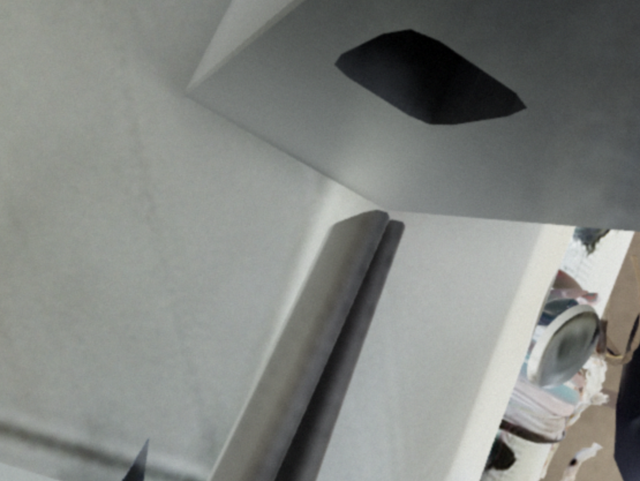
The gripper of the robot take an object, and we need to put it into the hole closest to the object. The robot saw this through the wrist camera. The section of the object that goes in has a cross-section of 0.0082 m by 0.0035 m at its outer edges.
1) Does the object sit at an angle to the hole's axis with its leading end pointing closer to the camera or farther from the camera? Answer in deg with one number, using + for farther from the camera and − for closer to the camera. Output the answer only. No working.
13.0

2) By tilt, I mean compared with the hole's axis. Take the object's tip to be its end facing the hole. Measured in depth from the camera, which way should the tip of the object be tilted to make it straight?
Toward the camera

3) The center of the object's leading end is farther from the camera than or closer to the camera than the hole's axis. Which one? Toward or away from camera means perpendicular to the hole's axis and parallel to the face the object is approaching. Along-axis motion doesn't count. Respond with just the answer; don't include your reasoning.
Farther

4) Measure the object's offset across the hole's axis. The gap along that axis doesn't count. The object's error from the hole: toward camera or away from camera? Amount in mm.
Away from camera, 8.2 mm.

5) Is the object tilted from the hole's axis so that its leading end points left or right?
Left

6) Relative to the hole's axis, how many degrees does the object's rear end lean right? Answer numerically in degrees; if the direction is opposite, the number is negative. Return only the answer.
3.5

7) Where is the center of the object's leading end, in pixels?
(365, 226)

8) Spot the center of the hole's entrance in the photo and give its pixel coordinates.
(421, 84)

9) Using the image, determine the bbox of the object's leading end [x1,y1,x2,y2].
[329, 209, 405, 242]

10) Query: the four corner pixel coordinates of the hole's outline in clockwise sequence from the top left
(324, 62), (409, 20), (542, 110), (429, 128)

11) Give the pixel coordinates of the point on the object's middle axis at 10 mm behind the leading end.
(307, 366)

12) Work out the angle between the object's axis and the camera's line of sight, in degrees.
70.2

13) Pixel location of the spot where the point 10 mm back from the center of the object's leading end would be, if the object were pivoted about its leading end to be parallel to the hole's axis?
(297, 363)

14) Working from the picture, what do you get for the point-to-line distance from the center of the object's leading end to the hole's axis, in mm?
8.3
